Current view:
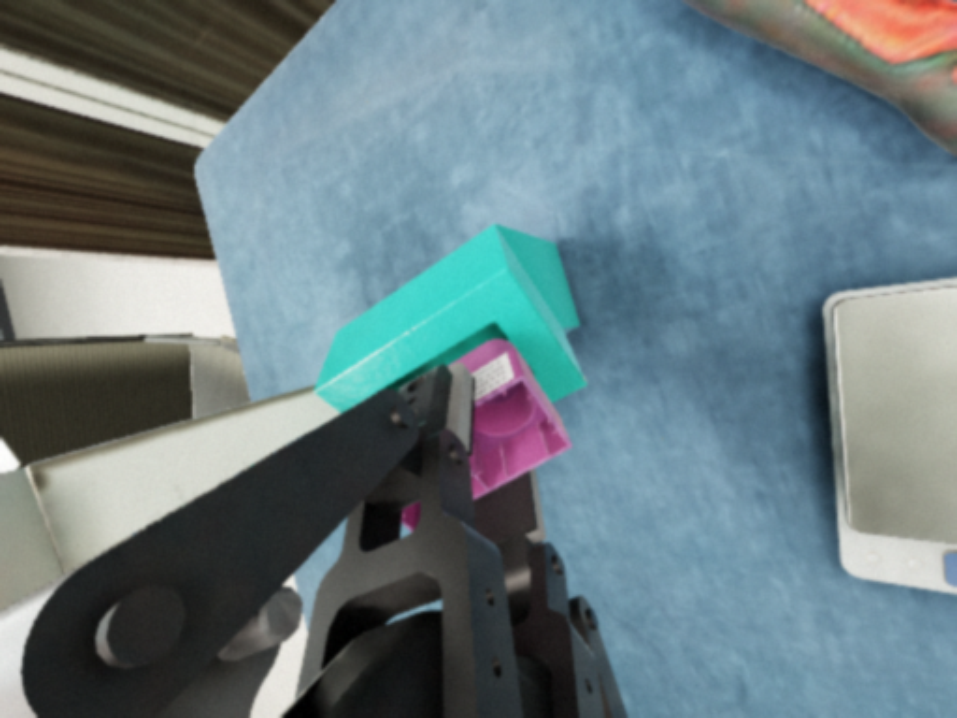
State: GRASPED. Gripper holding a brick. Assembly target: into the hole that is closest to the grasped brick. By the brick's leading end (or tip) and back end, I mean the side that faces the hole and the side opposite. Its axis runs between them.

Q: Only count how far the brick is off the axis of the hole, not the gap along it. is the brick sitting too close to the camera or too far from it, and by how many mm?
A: too close to the camera, 3 mm
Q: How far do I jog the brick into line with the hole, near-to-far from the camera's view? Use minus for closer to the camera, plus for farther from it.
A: +3 mm
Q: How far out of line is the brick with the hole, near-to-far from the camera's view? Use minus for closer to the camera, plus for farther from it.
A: -3 mm
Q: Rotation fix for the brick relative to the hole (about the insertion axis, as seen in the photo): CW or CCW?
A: CCW
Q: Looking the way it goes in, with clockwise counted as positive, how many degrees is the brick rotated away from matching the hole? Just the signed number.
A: +2
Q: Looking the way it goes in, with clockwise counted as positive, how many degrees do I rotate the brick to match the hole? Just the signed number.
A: -2
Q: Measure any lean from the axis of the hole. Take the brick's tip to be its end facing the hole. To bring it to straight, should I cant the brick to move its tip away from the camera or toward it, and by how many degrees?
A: Tip toward the camera, 10°
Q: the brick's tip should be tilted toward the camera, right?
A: yes
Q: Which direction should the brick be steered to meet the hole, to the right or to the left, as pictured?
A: It should be steered to the left.
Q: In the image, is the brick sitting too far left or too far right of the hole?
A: Right
